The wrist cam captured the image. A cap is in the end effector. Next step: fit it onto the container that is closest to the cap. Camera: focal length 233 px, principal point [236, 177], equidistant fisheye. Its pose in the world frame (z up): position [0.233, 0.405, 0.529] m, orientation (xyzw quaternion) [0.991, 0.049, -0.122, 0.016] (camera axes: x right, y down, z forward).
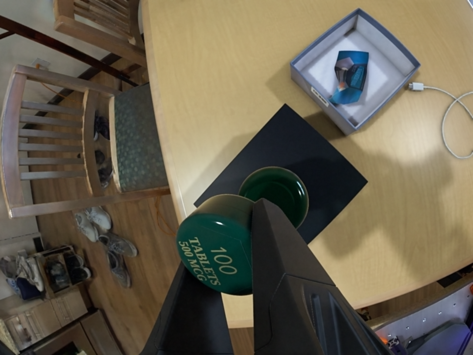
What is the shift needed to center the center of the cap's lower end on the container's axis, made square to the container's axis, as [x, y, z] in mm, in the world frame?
[7.9, 6.1, 0.0]
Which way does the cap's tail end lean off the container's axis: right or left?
left
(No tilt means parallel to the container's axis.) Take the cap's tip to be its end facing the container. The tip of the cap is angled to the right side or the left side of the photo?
It is angled to the right side.
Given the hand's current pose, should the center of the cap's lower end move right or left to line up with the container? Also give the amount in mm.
8.5 mm right
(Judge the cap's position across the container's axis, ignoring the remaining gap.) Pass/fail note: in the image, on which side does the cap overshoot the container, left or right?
Left
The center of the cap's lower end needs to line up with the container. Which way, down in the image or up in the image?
up
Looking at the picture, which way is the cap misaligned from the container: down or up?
Down
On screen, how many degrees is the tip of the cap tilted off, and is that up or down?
21°, up
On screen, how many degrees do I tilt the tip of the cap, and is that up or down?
21°, down
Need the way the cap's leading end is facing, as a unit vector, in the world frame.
[0.13, 0.37, -0.92]
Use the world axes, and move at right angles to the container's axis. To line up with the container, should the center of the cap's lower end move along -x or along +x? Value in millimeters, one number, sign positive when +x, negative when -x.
7.9
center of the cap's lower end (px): [236, 235]
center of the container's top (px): [268, 208]
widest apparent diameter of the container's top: 52 px
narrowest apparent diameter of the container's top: 51 px
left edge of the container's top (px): [242, 207]
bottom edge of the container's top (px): [267, 234]
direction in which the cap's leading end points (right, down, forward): [0.38, -0.38, 0.84]
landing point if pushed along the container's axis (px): [254, 217]
